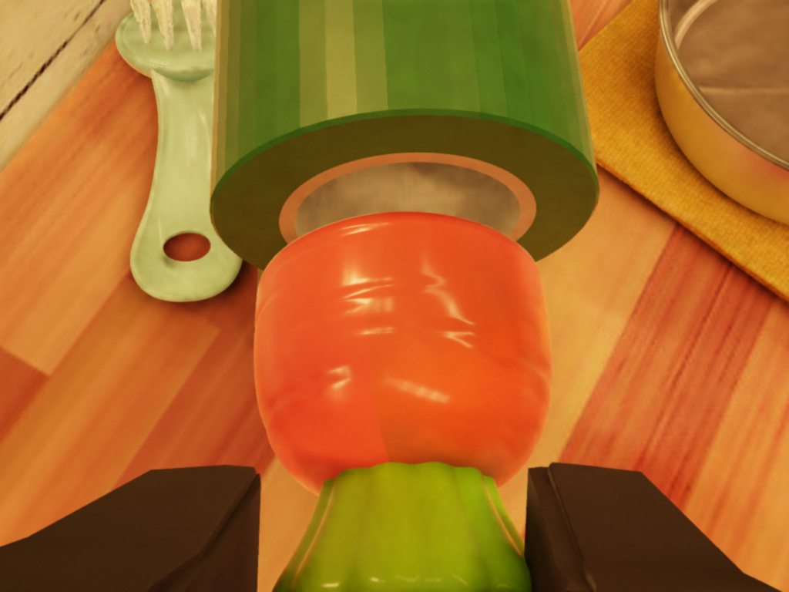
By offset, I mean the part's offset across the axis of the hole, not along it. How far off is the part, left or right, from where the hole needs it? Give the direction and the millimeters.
1.8 mm left
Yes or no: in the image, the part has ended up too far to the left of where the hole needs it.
Yes
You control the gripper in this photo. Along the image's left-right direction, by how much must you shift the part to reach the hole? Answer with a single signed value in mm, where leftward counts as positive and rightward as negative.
-1.8 mm
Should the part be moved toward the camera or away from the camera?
away from the camera
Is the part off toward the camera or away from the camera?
toward the camera
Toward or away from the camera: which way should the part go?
Away from the camera
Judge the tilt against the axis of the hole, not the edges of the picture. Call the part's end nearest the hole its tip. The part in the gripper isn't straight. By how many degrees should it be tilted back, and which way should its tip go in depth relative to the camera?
8°, tip toward the camera
